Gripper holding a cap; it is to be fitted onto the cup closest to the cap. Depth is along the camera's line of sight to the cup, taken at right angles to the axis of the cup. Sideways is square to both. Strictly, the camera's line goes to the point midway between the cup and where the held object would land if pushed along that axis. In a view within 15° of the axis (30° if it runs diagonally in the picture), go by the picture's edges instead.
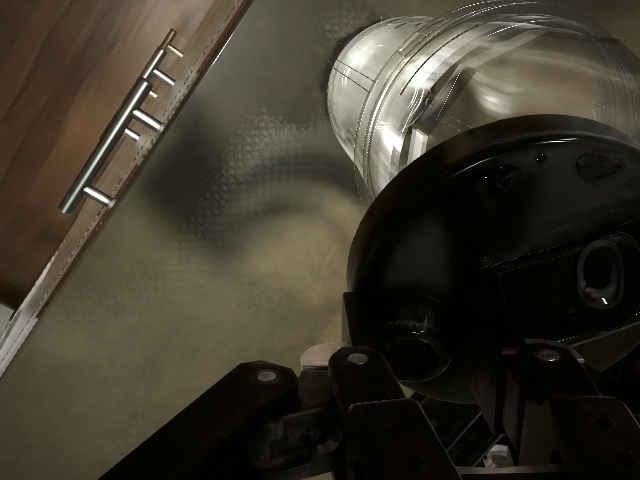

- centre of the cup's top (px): (548, 180)
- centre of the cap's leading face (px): (507, 265)
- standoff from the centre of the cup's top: 14.4 mm
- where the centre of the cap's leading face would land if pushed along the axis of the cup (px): (487, 246)

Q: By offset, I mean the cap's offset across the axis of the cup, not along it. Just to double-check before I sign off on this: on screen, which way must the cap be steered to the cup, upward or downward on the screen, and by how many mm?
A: Upward, 27.7 mm

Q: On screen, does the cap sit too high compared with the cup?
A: No

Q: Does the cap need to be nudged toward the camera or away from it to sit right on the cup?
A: Away from it
